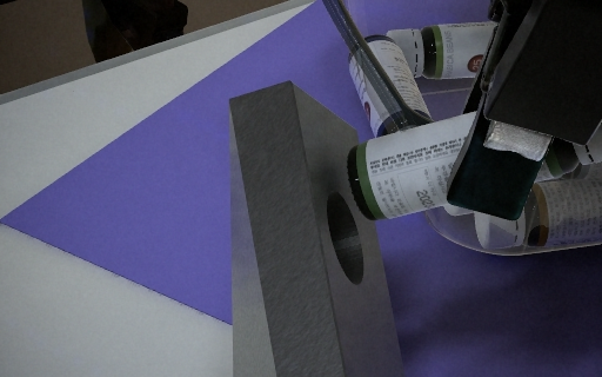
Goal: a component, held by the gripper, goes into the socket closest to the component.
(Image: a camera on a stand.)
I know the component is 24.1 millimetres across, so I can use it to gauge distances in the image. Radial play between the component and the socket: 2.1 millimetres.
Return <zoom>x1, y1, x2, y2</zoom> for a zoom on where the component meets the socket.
<zoom>200, 70, 490, 360</zoom>
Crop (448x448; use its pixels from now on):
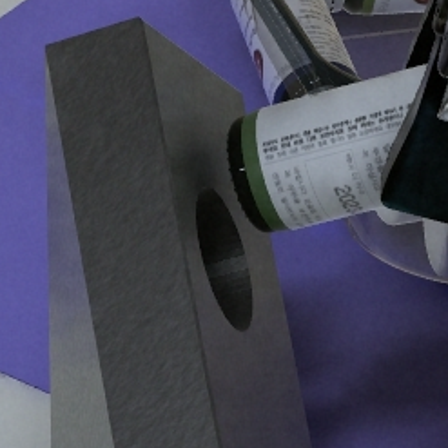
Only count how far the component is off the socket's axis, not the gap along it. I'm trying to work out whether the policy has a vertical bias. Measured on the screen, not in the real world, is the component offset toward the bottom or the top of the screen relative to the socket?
Top
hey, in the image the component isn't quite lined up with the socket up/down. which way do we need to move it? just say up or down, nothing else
down
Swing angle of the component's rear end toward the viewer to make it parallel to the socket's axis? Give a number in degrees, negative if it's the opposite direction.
-1
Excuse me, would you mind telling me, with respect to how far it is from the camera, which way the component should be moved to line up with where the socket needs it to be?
Nearer the camera
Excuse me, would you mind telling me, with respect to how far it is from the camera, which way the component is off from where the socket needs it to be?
Too far from the camera
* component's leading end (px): (245, 177)
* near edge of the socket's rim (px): (204, 265)
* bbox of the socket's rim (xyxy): [196, 186, 252, 331]
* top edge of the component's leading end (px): (230, 119)
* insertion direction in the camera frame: [-0.92, 0.26, 0.30]
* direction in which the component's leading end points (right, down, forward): [-0.92, 0.24, 0.31]
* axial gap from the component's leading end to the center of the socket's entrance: 0.5 cm
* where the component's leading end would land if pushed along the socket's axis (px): (220, 184)
